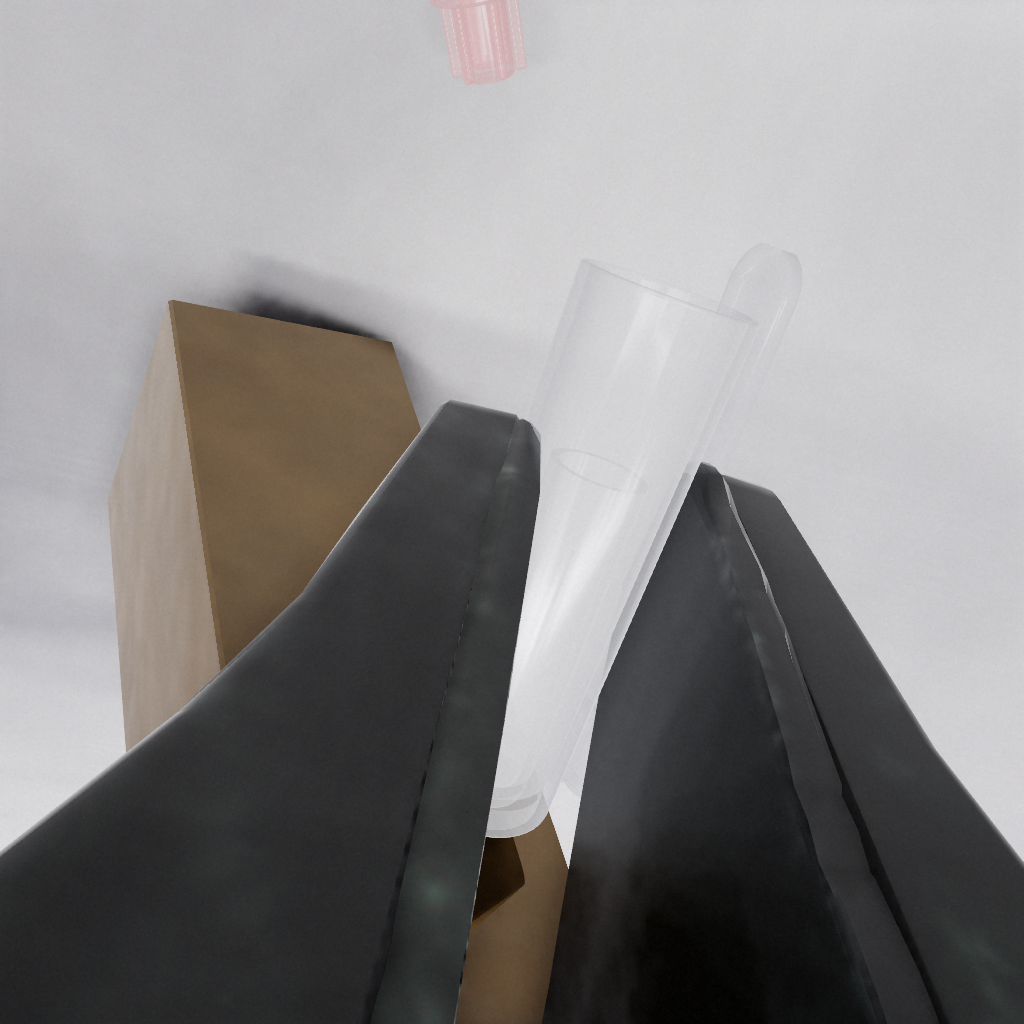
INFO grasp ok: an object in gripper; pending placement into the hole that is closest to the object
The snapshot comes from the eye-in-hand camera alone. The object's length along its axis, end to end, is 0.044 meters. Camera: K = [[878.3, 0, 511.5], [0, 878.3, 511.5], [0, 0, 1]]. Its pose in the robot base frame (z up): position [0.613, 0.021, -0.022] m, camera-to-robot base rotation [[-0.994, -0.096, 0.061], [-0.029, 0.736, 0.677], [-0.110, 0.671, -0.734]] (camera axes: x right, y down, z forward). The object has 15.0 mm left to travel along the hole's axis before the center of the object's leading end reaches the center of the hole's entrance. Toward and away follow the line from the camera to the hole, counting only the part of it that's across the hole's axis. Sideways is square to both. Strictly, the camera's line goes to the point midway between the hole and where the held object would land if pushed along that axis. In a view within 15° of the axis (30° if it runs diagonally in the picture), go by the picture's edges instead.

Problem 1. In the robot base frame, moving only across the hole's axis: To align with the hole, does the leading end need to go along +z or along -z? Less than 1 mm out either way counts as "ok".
ok
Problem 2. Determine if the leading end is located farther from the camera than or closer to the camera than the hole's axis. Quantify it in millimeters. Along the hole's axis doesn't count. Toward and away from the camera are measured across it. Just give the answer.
closer, 0.4 mm
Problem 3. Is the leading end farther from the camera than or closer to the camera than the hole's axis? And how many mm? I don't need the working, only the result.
closer, 0.4 mm
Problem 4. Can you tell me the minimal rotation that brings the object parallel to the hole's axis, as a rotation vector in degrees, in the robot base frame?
[-19, 10, -11]
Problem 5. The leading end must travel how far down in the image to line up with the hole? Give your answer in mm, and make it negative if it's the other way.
+1.6
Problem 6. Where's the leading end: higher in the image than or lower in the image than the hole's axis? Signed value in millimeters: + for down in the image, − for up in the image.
-1.6
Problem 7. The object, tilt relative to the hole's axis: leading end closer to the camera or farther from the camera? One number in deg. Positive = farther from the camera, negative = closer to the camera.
-11.8
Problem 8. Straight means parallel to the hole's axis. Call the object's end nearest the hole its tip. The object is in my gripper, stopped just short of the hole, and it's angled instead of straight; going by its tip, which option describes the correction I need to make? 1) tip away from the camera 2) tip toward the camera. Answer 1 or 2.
1
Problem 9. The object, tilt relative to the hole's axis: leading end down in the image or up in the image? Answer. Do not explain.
down
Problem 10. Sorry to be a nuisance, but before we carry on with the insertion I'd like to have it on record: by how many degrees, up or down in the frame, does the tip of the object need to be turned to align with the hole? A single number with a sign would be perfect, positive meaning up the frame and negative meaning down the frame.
+21.6°
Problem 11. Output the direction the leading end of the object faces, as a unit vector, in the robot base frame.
[0.25, 0.89, 0.37]
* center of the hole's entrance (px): (432, 862)
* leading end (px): (496, 781)
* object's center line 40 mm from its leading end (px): (693, 288)
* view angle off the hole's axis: 31.9°
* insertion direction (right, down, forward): [-0.48, 0.61, 0.63]
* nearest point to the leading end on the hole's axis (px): (512, 794)
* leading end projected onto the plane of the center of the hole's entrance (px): (418, 851)
